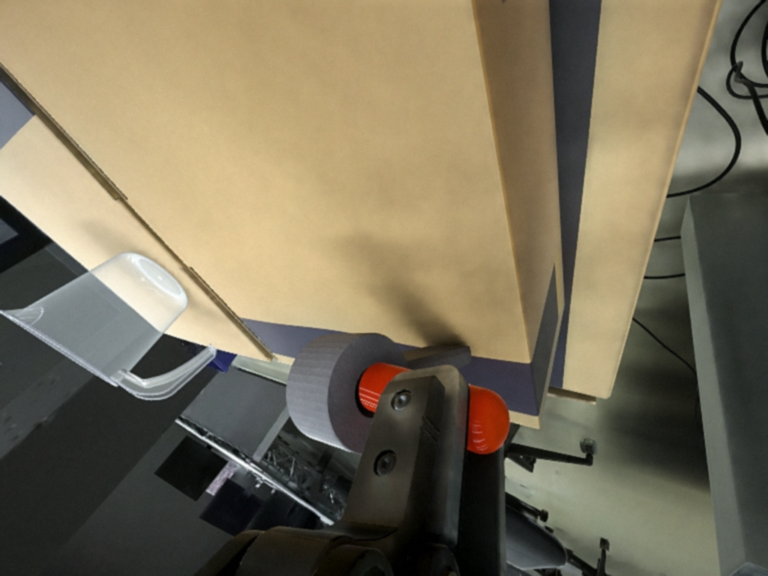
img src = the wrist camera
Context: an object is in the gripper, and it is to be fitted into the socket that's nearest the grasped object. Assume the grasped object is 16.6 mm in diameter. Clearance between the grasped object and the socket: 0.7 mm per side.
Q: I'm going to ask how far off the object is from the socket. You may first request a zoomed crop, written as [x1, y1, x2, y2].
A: [270, 230, 550, 510]
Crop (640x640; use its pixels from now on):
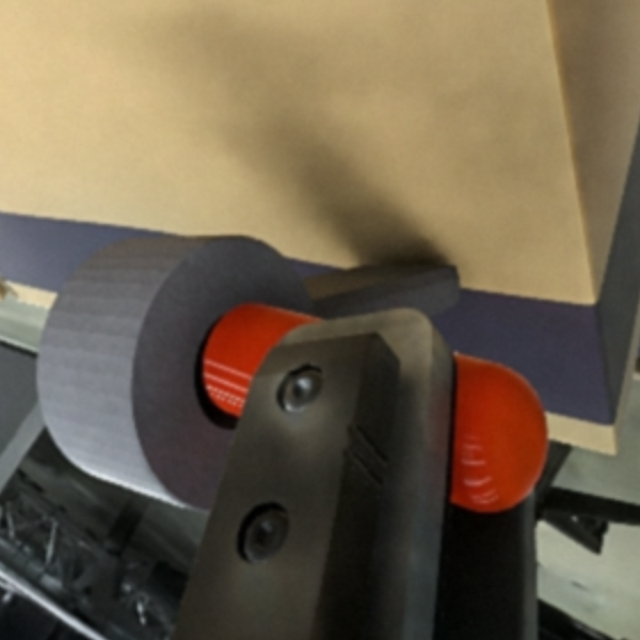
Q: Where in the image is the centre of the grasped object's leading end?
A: [244, 356]
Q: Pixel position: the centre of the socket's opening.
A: [237, 368]
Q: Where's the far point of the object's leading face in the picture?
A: [282, 362]
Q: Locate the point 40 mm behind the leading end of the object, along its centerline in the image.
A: [467, 429]
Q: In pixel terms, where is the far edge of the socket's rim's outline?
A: [276, 373]
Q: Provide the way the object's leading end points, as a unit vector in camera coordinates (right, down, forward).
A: [-0.66, 0.01, 0.75]
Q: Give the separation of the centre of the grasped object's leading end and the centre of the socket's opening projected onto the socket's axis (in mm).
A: 2.7 mm
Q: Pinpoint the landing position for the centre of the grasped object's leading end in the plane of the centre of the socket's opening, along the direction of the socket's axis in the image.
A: [232, 355]
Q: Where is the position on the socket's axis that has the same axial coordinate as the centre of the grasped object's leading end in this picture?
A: [249, 370]
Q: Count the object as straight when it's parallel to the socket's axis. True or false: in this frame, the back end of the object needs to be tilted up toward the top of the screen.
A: True
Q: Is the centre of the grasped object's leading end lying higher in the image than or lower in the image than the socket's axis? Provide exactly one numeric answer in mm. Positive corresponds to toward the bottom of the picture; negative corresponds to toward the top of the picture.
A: -1.9
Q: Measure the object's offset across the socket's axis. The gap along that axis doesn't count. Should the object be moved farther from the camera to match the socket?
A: Yes
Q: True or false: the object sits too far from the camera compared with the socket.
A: False
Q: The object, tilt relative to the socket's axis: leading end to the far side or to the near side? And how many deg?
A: Far side, 3 degrees
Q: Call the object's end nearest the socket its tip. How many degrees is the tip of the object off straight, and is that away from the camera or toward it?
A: 3°, away from the camera
